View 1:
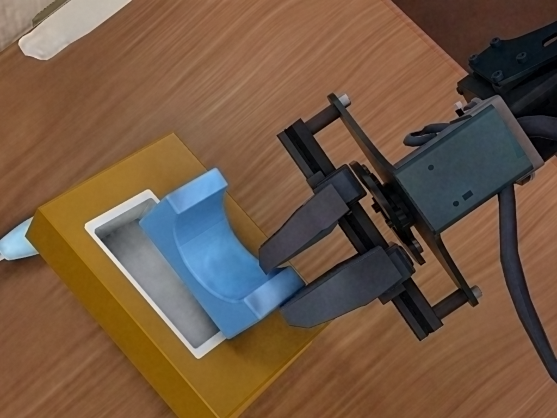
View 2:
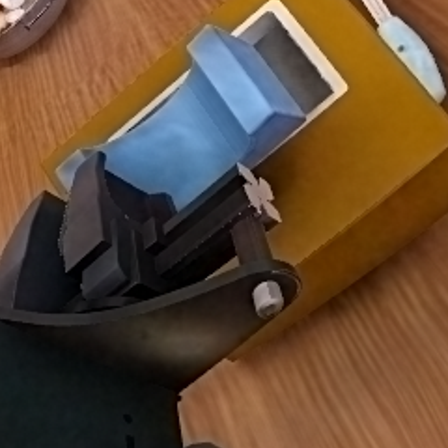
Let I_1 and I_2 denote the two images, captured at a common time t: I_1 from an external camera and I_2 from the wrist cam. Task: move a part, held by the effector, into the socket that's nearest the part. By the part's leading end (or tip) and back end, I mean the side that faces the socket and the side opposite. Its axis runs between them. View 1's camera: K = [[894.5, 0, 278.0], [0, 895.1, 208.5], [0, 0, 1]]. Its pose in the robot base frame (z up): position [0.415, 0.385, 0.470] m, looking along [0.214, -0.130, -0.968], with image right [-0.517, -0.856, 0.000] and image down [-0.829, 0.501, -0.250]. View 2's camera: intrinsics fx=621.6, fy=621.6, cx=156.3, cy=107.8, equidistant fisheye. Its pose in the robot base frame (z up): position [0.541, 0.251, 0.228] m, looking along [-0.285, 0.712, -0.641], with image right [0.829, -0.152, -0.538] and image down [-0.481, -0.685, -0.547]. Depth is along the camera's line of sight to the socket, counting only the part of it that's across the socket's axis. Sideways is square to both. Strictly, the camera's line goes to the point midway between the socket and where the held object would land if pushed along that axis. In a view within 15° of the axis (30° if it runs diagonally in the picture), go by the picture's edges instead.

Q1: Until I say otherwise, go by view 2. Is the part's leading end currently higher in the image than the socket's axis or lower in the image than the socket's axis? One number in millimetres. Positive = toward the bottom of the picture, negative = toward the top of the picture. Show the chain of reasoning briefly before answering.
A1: Leading end at (203, 147), socket at (222, 116)
Gap along the axis ≈ 11.9 mm
Pushed straight in, it lands at (213, 149)
Its miss has a component of 34.7 px toward the bottom of the picture
Scale that way ≈ 3.11 px/mm
Offset = 34.7 / 3.11 = 11.2 mm
Final answer: 11.2
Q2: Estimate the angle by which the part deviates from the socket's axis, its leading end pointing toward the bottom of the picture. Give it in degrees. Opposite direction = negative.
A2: -5
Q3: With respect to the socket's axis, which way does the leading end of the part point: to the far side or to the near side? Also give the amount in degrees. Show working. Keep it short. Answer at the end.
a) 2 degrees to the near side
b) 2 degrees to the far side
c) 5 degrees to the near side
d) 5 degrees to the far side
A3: If it were straight, the part would be seen about 17° from end-on
It's seen about 22° from end-on
Its back end leans 22 - 17 = 5° to the far side, so its leading end points to the near side
Final answer: c
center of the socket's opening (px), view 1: (172, 270)
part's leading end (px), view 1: (206, 265)
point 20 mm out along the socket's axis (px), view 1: (188, 248)
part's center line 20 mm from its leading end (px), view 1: (227, 248)
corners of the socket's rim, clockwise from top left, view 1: (92, 230), (149, 195), (249, 308), (196, 351)
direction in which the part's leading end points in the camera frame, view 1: [-0.49, 0.41, 0.77]
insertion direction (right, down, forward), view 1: [-0.43, 0.50, 0.75]
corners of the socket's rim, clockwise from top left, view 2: (115, 141), (269, 8), (338, 88), (173, 223)
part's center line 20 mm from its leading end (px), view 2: (175, 146)
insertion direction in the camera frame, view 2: [0.35, 0.12, 0.93]
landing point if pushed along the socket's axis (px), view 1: (196, 278)
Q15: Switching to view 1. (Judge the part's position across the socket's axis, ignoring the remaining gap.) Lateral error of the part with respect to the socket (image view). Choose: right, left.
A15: Right
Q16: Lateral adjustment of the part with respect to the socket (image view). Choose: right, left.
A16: Left
